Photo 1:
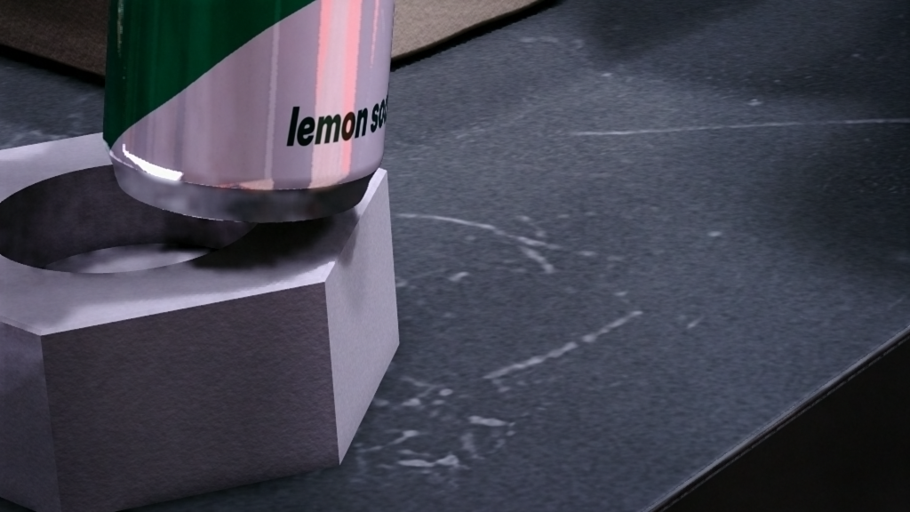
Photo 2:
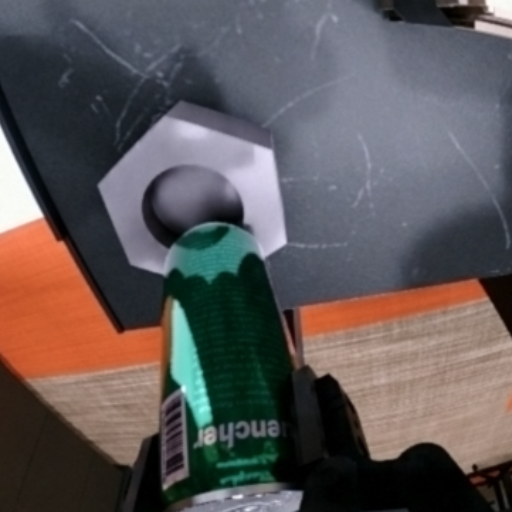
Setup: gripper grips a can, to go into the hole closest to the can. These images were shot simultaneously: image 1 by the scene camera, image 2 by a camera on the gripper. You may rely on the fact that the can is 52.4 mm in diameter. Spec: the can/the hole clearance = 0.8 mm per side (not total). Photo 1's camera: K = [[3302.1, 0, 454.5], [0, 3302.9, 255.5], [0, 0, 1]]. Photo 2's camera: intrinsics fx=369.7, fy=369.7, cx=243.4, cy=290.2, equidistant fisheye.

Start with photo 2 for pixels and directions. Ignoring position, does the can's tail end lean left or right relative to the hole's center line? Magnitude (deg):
right, 9.7 deg
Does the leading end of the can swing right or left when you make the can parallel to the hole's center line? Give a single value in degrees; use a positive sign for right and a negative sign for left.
9.7
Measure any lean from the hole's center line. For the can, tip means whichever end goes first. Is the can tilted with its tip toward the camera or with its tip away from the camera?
It's tilted 3.1° with its tip away from the camera.
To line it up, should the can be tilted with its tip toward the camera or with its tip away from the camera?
Tilt it 3.1° with its tip toward the camera.
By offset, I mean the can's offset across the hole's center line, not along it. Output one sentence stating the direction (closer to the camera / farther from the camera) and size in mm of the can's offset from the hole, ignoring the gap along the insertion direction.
The can is 19.2 mm farther from the camera.
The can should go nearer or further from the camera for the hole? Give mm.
Nearer, 19.2 mm.
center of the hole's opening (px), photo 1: (124, 215)
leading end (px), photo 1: (240, 188)
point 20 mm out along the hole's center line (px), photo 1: (114, 118)
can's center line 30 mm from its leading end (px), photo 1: (250, 32)
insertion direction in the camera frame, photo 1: [0.06, 0.91, 0.40]
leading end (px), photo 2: (214, 260)
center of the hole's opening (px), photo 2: (191, 213)
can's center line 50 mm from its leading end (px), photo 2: (223, 327)
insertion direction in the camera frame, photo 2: [0.05, -0.64, 0.76]
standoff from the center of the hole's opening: 8.8 mm
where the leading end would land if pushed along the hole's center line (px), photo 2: (216, 250)
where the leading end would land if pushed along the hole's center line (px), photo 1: (244, 231)
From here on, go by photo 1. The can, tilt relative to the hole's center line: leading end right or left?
left
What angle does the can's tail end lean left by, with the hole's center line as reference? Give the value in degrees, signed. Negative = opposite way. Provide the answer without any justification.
-8.5
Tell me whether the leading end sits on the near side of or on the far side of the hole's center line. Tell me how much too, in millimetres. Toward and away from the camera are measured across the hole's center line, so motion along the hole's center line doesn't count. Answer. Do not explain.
near side, 13.6 mm
